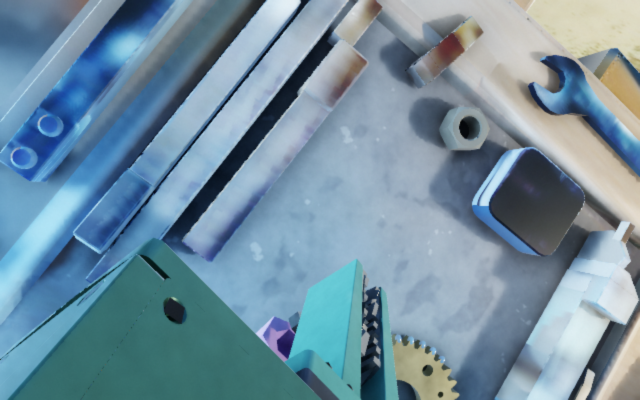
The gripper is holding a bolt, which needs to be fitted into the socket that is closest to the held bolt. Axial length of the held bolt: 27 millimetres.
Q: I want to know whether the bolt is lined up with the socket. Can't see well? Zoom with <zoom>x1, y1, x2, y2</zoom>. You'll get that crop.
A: <zoom>240, 290, 340, 390</zoom>
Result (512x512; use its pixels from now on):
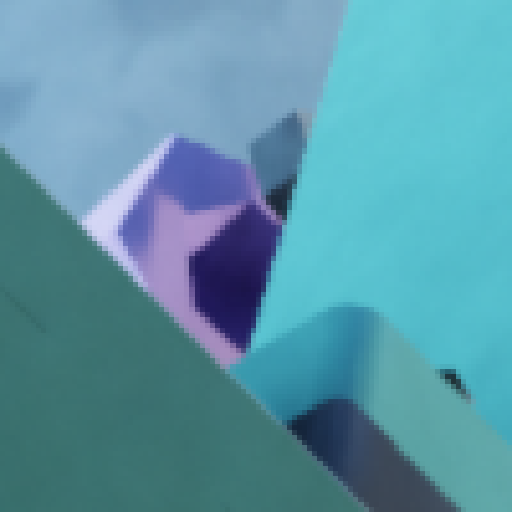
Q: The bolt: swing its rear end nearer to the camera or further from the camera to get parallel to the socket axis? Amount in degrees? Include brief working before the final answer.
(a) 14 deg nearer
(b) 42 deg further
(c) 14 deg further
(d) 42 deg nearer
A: Leading end at (292, 199)
10 mm back along its center line: (390, 125)
If it were straight, that would be at (373, 125)
The difference has a component of 16.4 px further from the camera
At about 6.72 px/mm, that's 16.4 / 6.72 = 2.4 mm
Its rear end leans asin(2.4 / 10) = 14° that way, so its leading end points nearer to the camera
Answer: a
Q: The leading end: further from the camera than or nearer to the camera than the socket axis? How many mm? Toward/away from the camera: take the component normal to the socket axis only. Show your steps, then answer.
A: Leading end at (292, 199), socket at (262, 288)
Gap along the axis ≈ 5.0 mm
Pushed straight in, it lands at (252, 236)
Its miss has a component of 25.9 px further from the camera
Scale that way ≈ 7.51 px/mm
Offset = 25.9 / 7.51 = 3.4 mm
Answer: Further, 3.4 mm
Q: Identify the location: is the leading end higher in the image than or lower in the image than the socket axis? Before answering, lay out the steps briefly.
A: Leading end at (292, 199), socket at (262, 288)
Gap along the axis ≈ 5.0 mm
Pushed straight in, it lands at (252, 236)
Its miss has a component of 45.2 px toward the top of the picture
Scale that way ≈ 12.93 px/mm
Offset = 45.2 / 12.93 = 3.5 mm
Answer: Higher
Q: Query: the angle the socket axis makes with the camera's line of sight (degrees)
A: 55 deg
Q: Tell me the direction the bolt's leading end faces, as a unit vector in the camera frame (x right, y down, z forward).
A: [-0.77, 0.62, 0.14]
